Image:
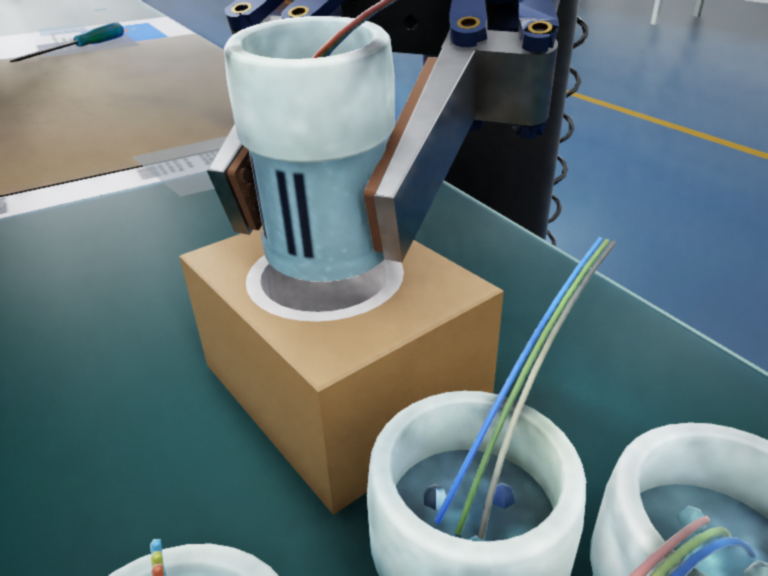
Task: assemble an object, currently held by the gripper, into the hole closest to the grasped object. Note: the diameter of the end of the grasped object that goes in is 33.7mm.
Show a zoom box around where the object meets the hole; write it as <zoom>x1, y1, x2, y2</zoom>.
<zoom>60, 0, 510, 450</zoom>
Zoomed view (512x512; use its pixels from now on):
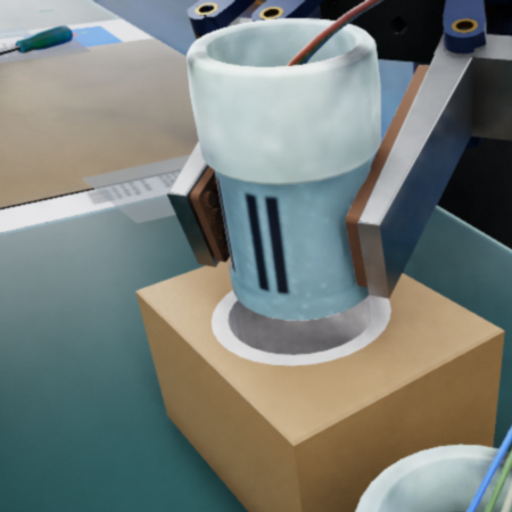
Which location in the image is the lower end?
(305, 277)
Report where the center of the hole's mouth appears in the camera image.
(301, 311)
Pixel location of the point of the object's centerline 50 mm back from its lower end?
(282, 55)
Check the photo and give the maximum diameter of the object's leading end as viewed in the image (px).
146 px
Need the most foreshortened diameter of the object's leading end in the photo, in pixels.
82 px
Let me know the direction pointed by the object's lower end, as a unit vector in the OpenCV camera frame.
[0.03, 0.78, 0.62]
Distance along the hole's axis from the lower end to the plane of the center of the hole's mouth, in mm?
9.8 mm
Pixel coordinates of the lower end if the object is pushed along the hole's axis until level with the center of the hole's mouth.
(308, 313)
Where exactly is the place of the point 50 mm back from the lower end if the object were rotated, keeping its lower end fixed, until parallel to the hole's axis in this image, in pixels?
(284, 50)
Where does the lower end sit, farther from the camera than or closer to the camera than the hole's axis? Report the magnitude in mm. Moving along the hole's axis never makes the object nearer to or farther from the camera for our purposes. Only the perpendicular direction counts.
closer, 1.0 mm
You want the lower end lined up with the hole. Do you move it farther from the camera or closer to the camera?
farther
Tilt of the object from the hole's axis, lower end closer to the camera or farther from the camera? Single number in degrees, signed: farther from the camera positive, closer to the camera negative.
+4
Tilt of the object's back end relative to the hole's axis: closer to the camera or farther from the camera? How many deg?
closer, 4°
